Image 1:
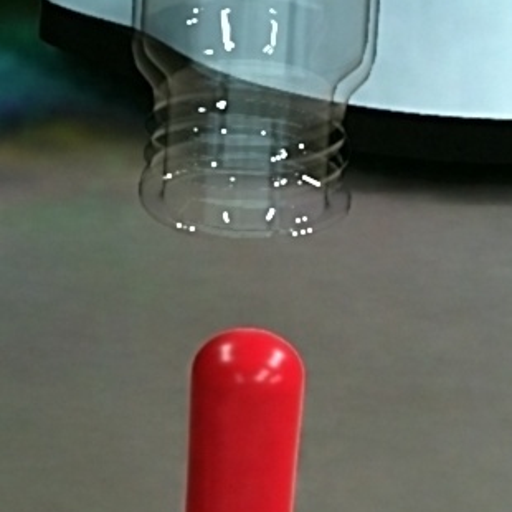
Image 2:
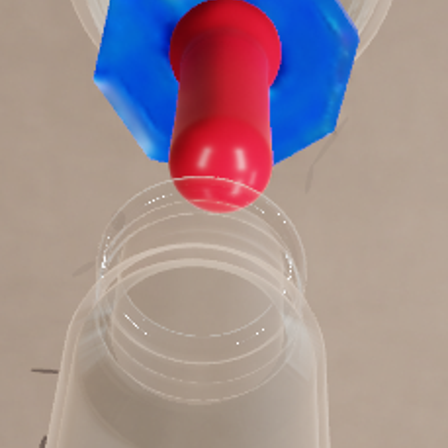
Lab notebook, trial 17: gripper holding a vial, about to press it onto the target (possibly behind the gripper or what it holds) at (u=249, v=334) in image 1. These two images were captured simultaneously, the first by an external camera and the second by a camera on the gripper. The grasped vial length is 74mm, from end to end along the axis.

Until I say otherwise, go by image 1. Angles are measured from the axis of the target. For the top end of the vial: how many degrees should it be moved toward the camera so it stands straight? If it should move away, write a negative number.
-3°
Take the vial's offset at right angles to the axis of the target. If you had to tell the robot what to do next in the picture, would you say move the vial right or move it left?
I'd say move it right.
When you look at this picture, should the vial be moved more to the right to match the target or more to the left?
right
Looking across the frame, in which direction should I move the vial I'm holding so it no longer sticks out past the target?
To the right.
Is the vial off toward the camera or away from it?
toward
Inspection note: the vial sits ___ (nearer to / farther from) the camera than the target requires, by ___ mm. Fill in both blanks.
Nearer to, 3 mm
